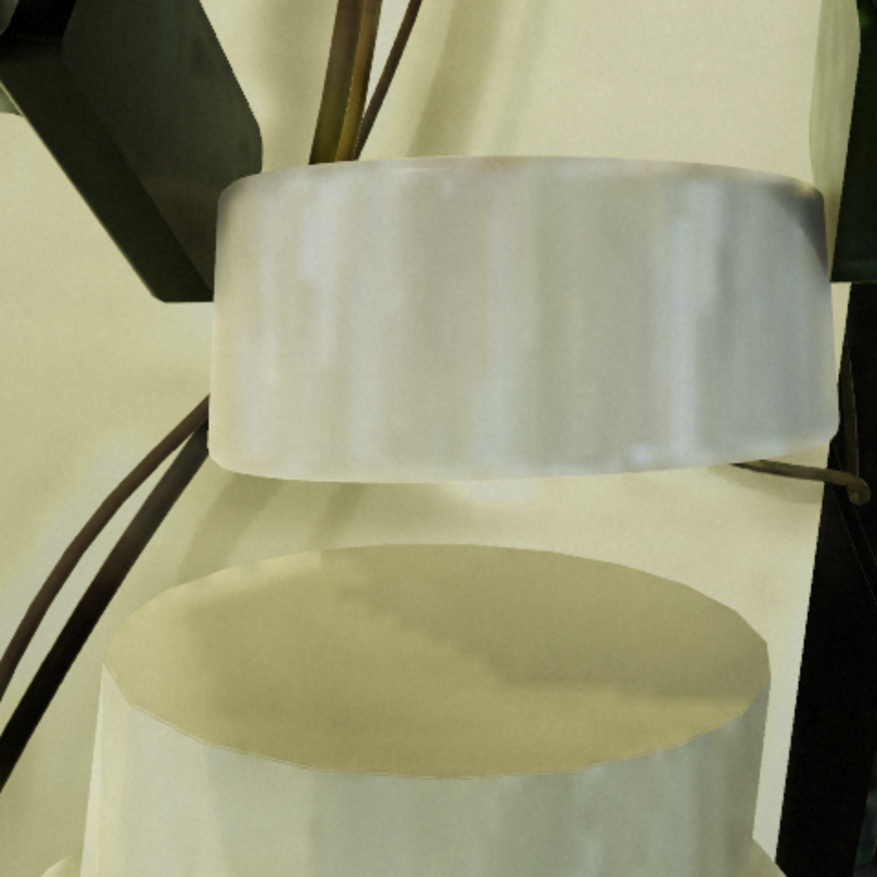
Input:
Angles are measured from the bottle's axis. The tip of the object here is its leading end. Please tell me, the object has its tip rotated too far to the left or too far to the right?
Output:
Too far to the right.
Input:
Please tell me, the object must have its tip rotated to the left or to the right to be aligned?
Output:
To the left.
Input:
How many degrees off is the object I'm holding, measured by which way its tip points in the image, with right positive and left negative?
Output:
7°
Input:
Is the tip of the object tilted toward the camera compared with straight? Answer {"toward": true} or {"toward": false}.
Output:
{"toward": true}
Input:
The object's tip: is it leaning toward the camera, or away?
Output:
toward
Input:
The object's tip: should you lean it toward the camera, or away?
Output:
away
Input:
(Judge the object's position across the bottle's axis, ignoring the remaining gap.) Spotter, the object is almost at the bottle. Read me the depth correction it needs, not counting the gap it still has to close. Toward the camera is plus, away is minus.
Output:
+17 mm
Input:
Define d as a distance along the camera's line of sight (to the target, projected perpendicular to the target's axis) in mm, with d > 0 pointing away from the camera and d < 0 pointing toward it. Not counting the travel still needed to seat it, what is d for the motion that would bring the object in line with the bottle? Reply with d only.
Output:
-17
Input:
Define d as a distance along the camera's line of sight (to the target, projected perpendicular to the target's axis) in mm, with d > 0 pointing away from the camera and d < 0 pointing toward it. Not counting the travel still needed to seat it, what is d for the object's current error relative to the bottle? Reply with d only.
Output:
17
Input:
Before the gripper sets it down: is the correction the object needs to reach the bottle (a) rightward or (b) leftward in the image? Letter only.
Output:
b
